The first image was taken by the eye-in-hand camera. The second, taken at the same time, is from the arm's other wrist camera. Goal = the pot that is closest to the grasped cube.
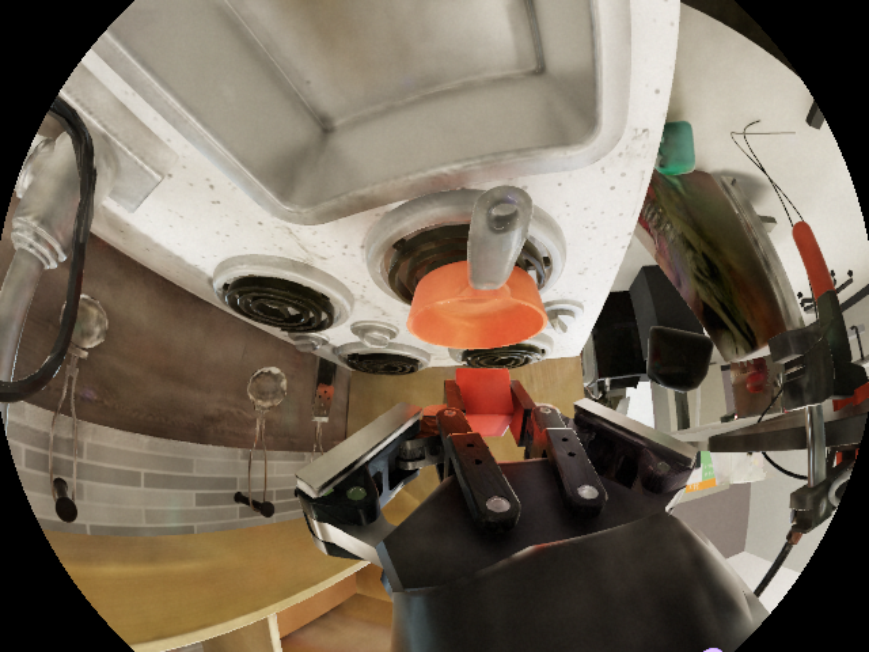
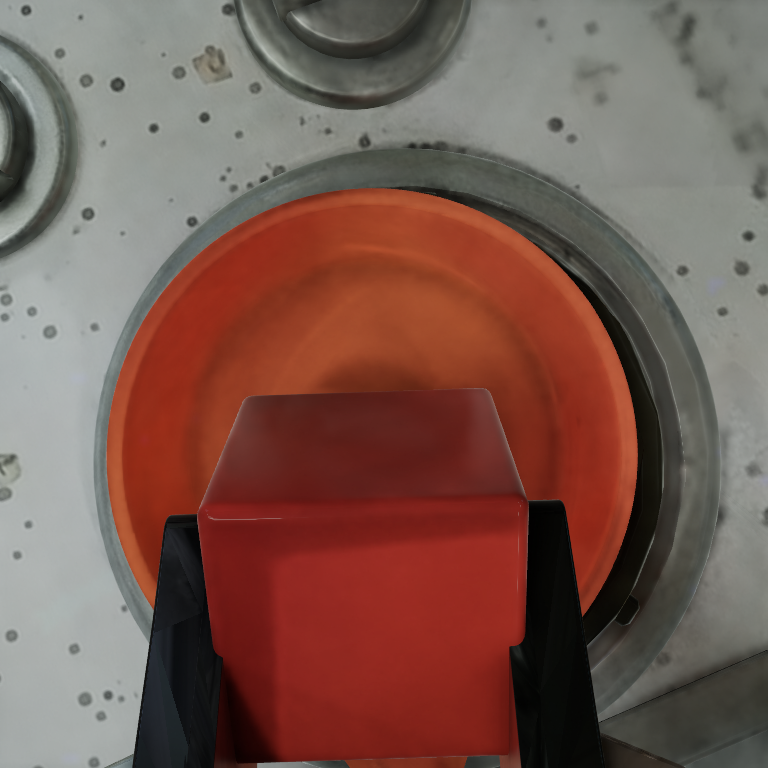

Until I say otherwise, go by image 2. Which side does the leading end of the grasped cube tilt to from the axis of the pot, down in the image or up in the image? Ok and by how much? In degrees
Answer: up, 22 degrees
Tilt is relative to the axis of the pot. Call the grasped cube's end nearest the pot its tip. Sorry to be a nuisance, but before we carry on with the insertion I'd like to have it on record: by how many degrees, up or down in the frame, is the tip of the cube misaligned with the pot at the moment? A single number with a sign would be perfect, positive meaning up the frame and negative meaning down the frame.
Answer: +22°
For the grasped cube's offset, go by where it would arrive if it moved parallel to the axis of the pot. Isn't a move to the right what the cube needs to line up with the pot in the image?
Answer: No
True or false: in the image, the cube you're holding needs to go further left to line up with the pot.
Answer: True
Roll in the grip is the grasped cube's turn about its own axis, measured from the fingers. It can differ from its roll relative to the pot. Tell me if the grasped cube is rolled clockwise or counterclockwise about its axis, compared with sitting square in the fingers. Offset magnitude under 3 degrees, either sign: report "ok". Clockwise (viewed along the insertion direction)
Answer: ok
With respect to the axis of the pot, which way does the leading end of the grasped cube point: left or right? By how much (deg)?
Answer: left, 1 degree
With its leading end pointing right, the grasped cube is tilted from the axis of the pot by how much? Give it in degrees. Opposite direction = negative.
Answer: -1
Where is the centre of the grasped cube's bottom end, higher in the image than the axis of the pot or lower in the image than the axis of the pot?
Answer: lower
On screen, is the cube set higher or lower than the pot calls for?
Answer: lower
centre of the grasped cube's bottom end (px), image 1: (478, 381)
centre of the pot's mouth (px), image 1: (477, 328)
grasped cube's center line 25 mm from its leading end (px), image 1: (482, 420)
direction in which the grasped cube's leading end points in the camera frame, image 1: [0.00, -0.73, 0.68]
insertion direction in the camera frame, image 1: [0.02, -0.93, 0.36]
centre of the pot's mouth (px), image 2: (370, 454)
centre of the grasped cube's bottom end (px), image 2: (371, 497)
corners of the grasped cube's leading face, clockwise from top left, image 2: (242, 392), (490, 384), (488, 592), (262, 599)
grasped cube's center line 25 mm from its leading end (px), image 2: (369, 617)
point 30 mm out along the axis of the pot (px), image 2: (364, 466)
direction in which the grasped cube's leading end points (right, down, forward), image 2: [-0.01, -0.35, 0.94]
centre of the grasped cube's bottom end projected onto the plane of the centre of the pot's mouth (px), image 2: (375, 475)
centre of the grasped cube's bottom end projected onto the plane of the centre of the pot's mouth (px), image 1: (477, 326)
